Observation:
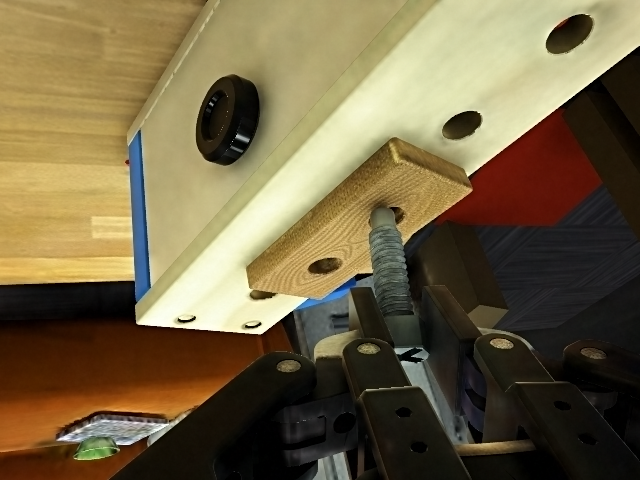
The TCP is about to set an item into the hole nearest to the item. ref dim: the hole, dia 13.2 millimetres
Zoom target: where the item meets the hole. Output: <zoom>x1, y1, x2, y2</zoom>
<zoom>310, 140, 460, 290</zoom>
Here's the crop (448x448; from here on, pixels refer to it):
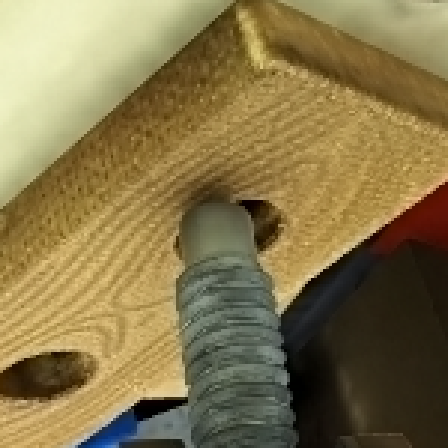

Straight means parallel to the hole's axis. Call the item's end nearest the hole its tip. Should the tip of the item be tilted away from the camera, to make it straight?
No

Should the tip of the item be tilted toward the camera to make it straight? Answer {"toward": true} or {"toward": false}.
{"toward": true}

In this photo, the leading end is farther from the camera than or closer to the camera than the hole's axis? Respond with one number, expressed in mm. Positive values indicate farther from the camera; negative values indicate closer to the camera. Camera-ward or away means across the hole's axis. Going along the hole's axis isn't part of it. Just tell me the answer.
-9.3

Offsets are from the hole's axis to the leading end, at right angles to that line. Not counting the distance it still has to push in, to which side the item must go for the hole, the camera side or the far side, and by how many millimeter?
To the far side, 9.3 mm.

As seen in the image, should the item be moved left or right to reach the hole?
Right

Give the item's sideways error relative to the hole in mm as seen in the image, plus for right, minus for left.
-1.2 mm
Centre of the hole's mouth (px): x=230, y=233
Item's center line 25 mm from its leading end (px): x=240, y=408
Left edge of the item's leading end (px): x=179, y=226
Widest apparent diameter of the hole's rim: 108 px
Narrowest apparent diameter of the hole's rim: 54 px
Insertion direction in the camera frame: [-0.21, -0.84, 0.50]
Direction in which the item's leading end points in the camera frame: [-0.05, -0.85, 0.53]
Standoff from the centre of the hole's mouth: 2.9 mm
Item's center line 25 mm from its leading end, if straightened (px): x=276, y=406
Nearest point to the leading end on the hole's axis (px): x=236, y=253
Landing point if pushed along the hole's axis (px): x=207, y=199
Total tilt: 9 degrees
